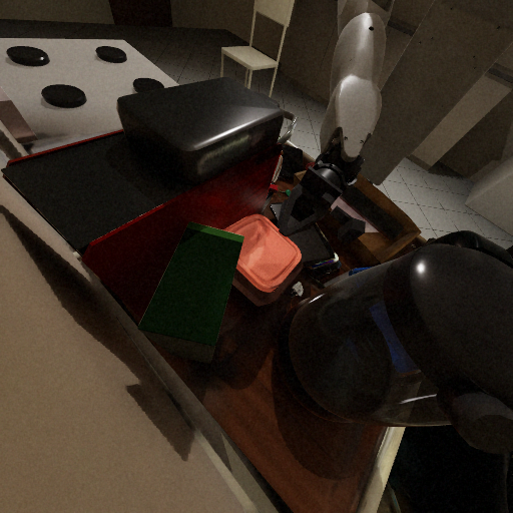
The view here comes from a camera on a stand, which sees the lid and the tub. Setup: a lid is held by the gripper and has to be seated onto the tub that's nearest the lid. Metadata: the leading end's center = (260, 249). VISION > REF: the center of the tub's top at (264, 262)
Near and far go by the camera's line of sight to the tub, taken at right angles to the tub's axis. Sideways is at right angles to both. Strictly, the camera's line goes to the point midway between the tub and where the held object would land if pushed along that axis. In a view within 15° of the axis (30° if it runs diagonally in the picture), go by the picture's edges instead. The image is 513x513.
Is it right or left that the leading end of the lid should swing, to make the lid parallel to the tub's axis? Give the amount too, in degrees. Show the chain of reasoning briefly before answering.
Leading end at (260, 249)
10 mm back along its center line: (264, 245)
If it were straight, that would be at (262, 245)
The difference has a component of 1.3 px right
At about 0.72 px/mm, that's 1.3 / 0.72 = 1.8 mm
Its back end leans asin(1.8 / 10) = 10° that way, so its leading end points left
Answer: right, 10°
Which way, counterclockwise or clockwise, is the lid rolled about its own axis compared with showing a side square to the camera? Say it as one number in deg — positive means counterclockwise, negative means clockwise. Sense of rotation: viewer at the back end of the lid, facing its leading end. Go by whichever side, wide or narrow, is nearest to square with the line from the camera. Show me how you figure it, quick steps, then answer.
Across its leading end, its midline runs from (235, 224) to (287, 275)
Square to the camera, that would run from (231, 227) to (290, 272)
So it's rolled about 9° clockwise
Answer: -9
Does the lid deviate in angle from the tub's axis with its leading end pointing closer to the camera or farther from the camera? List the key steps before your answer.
If it were straight, the lid would be seen about 36° from end-on
It's seen about 46° from end-on
Its back end leans 46 - 36 = 10° farther from the camera, so its leading end points closer to the camera
Answer: closer
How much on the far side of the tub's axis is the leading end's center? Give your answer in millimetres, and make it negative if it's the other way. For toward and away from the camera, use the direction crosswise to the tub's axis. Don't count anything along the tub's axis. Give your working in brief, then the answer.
Leading end at (260, 249), tub at (264, 262)
Gap along the axis ≈ 17.6 mm
Pushed straight on, it lands at (258, 256)
Its miss has a component of 3.4 px farther from the camera
Scale that way ≈ 0.56 px/mm
Offset = 3.4 / 0.56 = 6.1 mm
Answer: 6.1
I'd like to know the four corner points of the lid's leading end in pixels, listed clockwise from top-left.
(208, 240), (255, 212), (303, 257), (268, 299)
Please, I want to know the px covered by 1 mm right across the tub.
0.7
